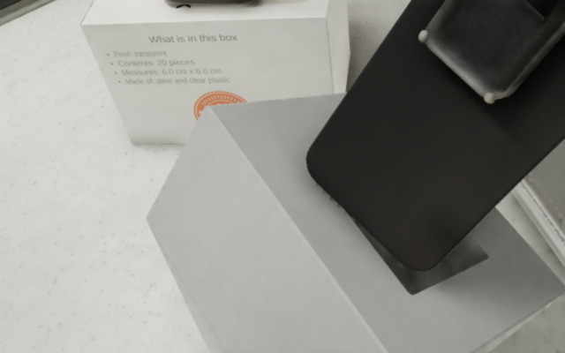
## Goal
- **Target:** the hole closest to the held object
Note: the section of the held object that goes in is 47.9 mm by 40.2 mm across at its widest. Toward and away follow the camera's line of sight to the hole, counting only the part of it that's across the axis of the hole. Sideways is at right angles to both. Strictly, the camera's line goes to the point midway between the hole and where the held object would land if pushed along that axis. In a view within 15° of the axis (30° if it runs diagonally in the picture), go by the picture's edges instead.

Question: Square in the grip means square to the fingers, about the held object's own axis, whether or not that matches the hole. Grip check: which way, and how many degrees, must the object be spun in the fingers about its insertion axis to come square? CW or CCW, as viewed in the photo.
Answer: CW 6.0°
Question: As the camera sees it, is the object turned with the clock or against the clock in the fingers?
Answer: against
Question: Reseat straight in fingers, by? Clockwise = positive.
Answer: +6.0°
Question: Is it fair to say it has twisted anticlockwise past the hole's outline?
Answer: Yes
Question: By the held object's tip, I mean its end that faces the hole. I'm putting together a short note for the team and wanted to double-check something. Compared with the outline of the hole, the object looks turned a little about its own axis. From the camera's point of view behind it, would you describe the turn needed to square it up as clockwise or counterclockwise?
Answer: Clockwise
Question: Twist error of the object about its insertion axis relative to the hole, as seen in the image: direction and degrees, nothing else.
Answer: counterclockwise 14.1°
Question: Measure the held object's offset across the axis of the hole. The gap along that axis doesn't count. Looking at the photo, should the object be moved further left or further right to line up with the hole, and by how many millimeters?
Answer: Further right, 5.1 mm
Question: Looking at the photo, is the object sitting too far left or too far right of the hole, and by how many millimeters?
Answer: Too far left, 5.1 mm
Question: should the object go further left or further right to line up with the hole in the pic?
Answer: further right
